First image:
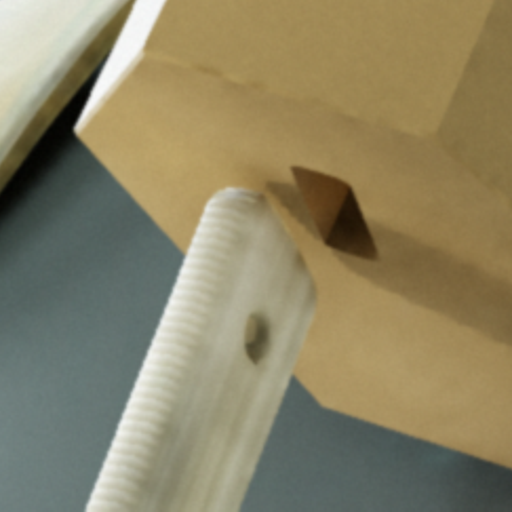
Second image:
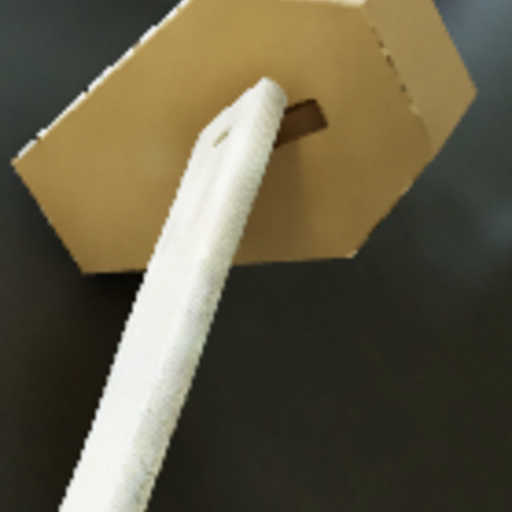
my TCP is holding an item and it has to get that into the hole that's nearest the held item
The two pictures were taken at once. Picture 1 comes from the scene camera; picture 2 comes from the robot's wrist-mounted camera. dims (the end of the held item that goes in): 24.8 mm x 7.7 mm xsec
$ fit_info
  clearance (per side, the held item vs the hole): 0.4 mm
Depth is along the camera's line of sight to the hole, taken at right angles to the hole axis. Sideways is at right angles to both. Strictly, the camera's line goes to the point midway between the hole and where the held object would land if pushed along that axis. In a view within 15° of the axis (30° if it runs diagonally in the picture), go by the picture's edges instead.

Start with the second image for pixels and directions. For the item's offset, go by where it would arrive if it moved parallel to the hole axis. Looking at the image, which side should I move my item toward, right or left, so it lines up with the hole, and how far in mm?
Right, 9.2 mm
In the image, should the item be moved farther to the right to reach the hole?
Yes
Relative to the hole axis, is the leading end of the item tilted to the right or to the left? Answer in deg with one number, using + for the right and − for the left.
-9.7
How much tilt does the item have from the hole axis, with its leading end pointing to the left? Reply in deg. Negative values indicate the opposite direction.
9.7
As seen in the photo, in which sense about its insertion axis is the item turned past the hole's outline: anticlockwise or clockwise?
anticlockwise
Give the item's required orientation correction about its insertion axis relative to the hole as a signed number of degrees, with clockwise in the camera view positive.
12.8°
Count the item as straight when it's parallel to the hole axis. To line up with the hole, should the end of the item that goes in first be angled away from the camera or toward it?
toward
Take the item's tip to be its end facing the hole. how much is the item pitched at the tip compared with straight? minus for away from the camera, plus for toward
-8.2°
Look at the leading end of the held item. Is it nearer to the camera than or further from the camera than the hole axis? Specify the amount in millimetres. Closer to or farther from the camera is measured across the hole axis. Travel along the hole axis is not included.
nearer, 0.1 mm
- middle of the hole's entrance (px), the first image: x=336, y=214
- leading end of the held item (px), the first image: x=273, y=233
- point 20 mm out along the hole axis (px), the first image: x=276, y=350
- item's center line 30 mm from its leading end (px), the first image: x=193, y=421
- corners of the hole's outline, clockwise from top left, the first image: x=287, y=162, x=348, y=181, x=383, y=264, x=325, y=246
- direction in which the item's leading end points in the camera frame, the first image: [0.31, -0.77, 0.56]
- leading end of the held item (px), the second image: x=245, y=111
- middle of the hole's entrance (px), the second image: x=279, y=128
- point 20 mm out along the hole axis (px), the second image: x=246, y=169
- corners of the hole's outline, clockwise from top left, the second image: x=230, y=130, x=314, y=96, x=331, y=126, x=246, y=158
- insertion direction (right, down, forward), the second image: [0.51, -0.64, 0.58]
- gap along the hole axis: 3.7 mm
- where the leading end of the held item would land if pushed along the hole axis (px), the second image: x=251, y=104
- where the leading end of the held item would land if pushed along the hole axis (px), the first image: x=284, y=209
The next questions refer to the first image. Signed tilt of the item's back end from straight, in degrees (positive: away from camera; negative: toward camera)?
-12.6°
